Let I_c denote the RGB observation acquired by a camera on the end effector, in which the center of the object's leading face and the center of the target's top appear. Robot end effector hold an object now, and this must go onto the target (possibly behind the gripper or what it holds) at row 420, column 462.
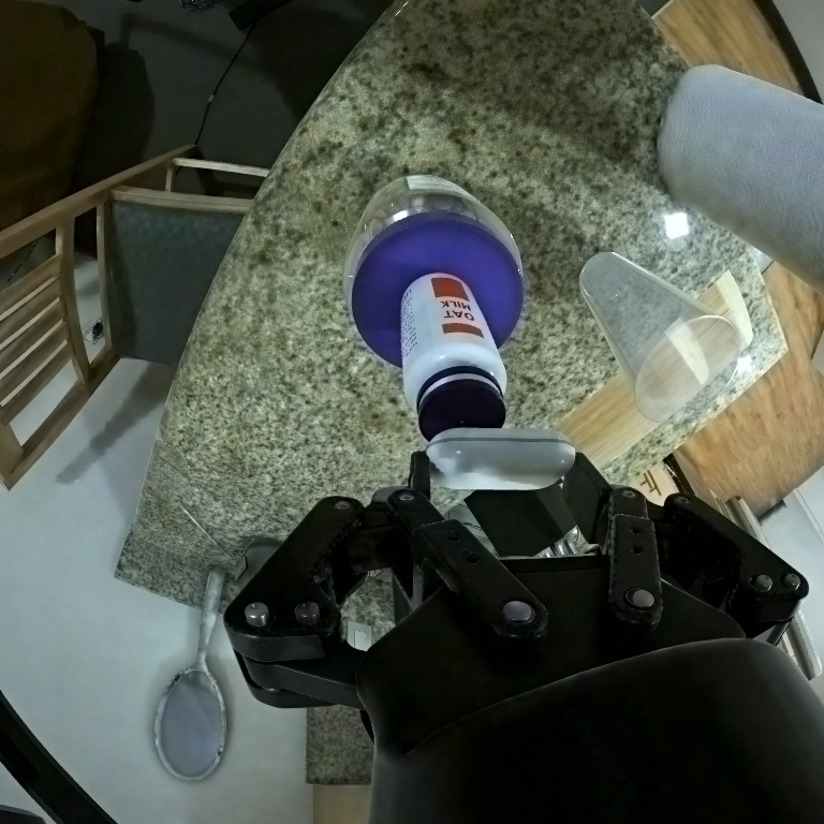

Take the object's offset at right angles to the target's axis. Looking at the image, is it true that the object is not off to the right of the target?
No
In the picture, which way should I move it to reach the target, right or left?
left
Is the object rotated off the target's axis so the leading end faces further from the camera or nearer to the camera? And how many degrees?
nearer, 24.1 degrees
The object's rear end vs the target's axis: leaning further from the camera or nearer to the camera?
further
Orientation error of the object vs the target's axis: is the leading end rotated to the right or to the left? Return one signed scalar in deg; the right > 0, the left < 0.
12.5
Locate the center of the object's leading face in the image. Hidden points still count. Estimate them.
[498, 439]
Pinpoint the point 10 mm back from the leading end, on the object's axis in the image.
[498, 463]
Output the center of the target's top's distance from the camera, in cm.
18.1 cm
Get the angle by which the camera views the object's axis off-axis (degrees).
72.1 degrees
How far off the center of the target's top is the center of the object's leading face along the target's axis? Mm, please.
13 mm
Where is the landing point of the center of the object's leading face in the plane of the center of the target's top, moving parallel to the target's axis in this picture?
[491, 418]
